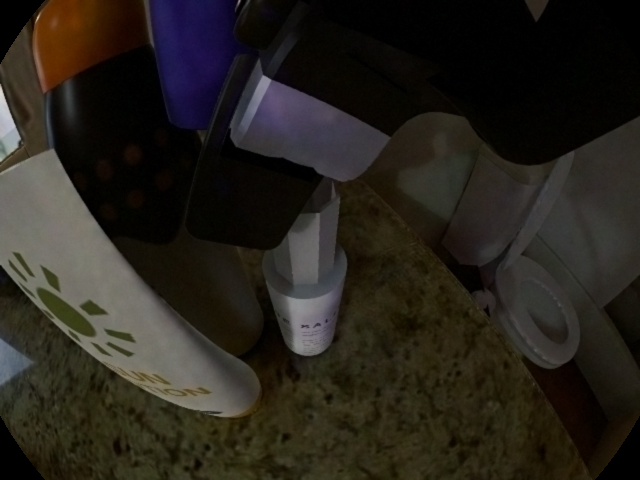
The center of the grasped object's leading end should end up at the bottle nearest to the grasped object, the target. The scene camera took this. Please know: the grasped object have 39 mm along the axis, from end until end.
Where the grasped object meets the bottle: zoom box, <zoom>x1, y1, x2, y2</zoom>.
<zoom>90, 0, 420, 330</zoom>
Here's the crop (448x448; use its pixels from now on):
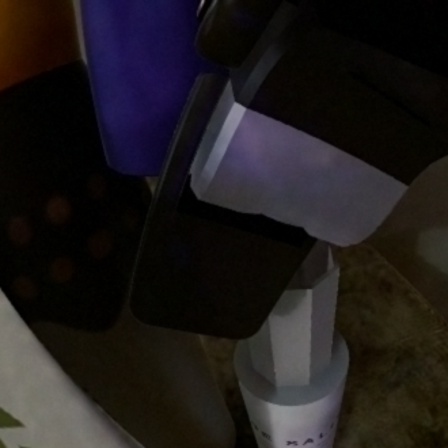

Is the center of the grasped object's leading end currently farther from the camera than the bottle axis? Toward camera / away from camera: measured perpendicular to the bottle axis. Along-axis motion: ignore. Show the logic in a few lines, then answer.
Bottom at (208, 134), bottle at (286, 256)
Gap along the axis ≈ 29.5 mm
Pushed straight on, it lands at (228, 267)
Its miss has a component of 4.0 px closer to the camera
Scale that way ≈ 2.78 px/mm
Offset = 4.0 / 2.78 = 1.4 mm
=> No

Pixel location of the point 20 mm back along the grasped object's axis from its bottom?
(198, 20)

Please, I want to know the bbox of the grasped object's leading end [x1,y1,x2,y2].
[108, 109, 312, 178]

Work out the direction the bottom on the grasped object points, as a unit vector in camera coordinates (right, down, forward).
[-0.03, 0.65, 0.76]

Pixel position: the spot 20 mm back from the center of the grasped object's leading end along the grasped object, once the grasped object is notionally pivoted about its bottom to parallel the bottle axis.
(197, 20)

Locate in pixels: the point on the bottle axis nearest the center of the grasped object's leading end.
(283, 124)
